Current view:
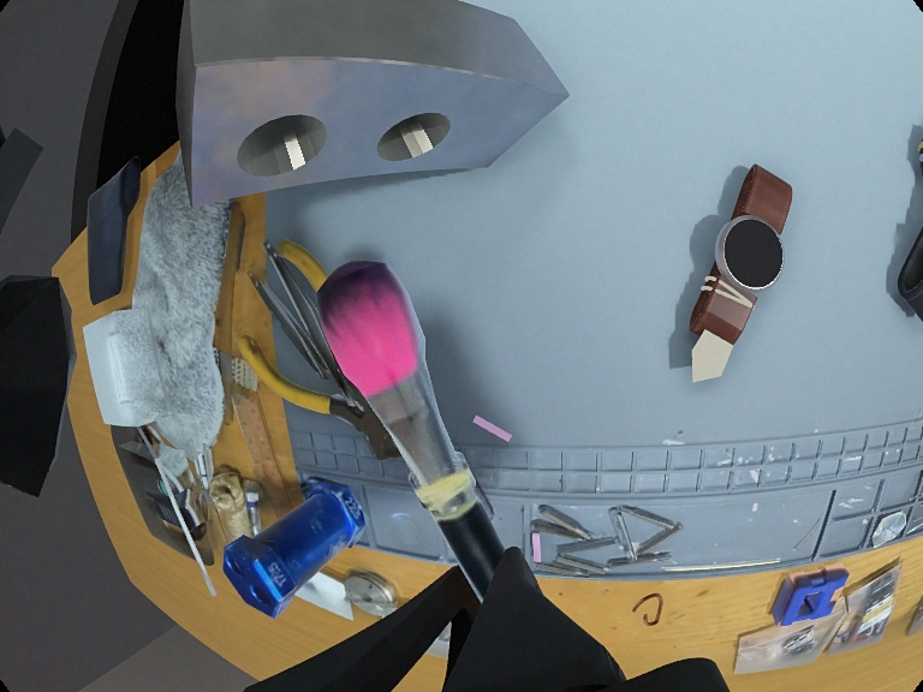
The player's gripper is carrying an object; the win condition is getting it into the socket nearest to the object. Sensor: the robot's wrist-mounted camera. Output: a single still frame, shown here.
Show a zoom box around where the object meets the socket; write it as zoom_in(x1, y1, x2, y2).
zoom_in(40, 20, 610, 590)
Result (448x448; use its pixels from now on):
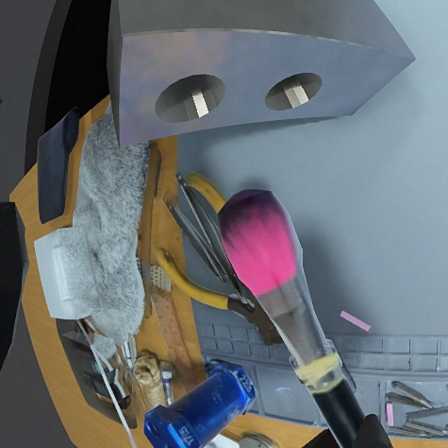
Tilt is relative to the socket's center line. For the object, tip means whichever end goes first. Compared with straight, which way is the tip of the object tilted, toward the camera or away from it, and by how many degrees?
Toward the camera, 6.1°
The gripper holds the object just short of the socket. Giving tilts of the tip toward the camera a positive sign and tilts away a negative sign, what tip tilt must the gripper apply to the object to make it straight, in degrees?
-6.1°
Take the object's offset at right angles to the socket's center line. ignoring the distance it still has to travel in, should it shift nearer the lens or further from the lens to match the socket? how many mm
nearer the lens, 10 mm
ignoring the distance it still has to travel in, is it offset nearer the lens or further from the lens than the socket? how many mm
further from the lens, 10 mm
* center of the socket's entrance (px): (190, 100)
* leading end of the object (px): (240, 193)
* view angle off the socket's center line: 53.2 degrees
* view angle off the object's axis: 78.7 degrees
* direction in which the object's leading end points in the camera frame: [-0.39, -0.91, -0.10]
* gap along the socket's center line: 3.4 cm
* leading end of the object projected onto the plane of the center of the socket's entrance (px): (209, 110)
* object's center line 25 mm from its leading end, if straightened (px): (270, 266)
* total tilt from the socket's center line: 6.2 degrees
